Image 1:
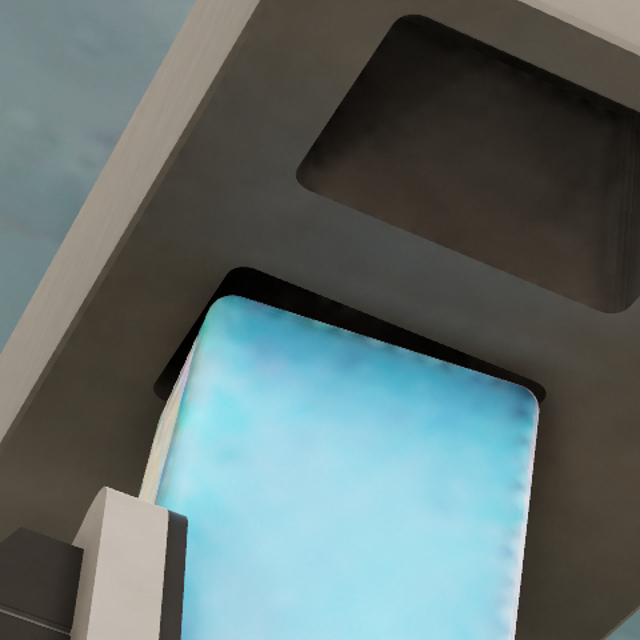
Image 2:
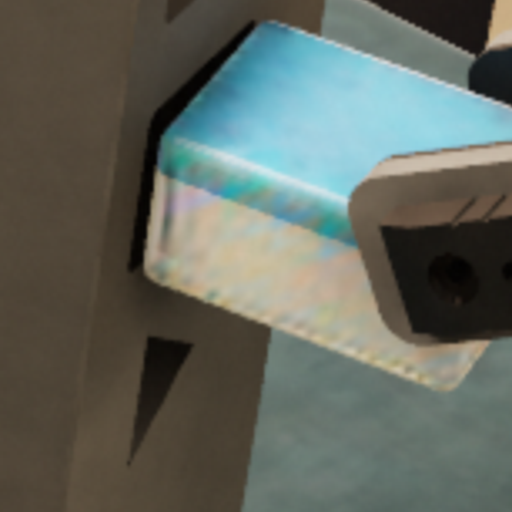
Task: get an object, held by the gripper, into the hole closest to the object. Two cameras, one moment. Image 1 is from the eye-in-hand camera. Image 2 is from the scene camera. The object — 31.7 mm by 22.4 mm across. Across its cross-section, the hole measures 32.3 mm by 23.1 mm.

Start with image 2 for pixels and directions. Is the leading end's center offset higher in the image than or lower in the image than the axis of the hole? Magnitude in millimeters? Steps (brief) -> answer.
Leading end at [200, 144], hole at [192, 144]
Gap along the axis ≈ 0.9 mm
Pushed straight in, it lands at [193, 142]
Its miss has a component of 2.5 px up in the image
Scale that way ≈ 8.05 px/mm
Offset = 2.5 / 8.05 = 0.3 mm
Answer: 0.3 mm higher
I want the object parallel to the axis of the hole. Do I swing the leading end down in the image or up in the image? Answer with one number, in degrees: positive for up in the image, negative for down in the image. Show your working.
Leading end at [200, 144]
10 mm back along its center line: [272, 171]
If it were straight, that would be at [273, 170]
The difference has a component of 1.8 px down in the image
At about 8.1 px/mm, that's 1.8 / 8.1 = 0.2 mm
Its rear end leans asin(0.2 / 10) = 1° that way, so its leading end points up in the image
Answer: -1
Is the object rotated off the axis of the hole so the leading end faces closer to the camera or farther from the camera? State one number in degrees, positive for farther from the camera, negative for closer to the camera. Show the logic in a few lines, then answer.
Leading end at [200, 144]
10 mm back along its center line: [272, 171]
If it were straight, that would be at [273, 170]
The difference has a component of 0.4 px farther from the camera
At about 2.33 px/mm, that's 0.4 / 2.33 = 0.2 mm
Its rear end leans asin(0.2 / 10) = 1° that way, so its leading end points closer to the camera
Answer: -1
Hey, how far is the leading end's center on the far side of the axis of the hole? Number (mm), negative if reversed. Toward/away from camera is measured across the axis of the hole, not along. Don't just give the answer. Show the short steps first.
Image 2: leading end at [200, 144], hole at [192, 144]
Image 1: leading end at [348, 398], hole at [346, 391]
Let g be the gap along the axis, d the offset away from image 2's camera, and s the offset downward in image 2
s ≈ -0.3 mm
In image 2 it looks 0.9 mm out along the axis: 0.95 g + 0.3 d = 0.9
In image 1 it looks 0.3 mm across the axis (right is positive): 0.66 d - 0.75 s = 0.3
Solving: g = 0.9 mm, d = 0.1 mm
Answer: +0.1
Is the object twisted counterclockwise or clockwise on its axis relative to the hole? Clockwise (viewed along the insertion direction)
counterclockwise
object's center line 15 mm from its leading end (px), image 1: [322, 534]
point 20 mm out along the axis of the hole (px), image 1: [313, 571]
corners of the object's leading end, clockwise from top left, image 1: [220, 281], [545, 384], [462, 503], [161, 411]
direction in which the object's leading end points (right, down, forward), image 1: [0.11, -0.73, 0.68]
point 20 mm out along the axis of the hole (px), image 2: [339, 195]
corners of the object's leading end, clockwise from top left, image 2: [263, 11], [242, 154], [136, 280], [155, 134]
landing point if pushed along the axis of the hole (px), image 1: [349, 391]
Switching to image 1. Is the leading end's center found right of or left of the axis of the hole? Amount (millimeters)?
0.3 mm right
